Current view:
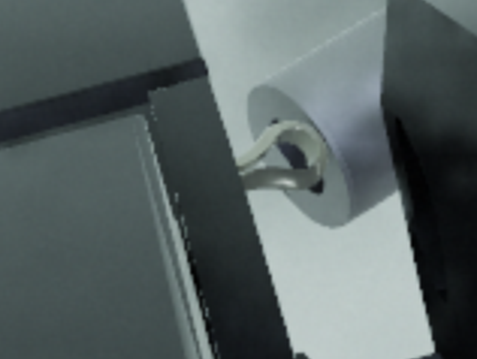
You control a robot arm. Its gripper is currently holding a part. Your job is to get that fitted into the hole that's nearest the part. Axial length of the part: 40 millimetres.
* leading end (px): [323, 144]
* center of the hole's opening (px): [296, 156]
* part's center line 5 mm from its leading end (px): [274, 162]
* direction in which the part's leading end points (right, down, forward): [0.87, -0.28, 0.39]
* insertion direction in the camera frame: [0.79, -0.45, 0.42]

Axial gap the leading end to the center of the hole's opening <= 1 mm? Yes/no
yes
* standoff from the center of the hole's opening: 0 mm
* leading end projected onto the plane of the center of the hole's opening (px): [324, 143]

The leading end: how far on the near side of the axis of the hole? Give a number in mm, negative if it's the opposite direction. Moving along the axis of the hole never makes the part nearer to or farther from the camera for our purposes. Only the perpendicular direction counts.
7

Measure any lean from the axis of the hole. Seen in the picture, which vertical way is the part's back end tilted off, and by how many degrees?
Up, 10°

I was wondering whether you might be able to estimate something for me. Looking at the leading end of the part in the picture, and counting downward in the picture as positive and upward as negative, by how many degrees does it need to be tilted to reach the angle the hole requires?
-10°
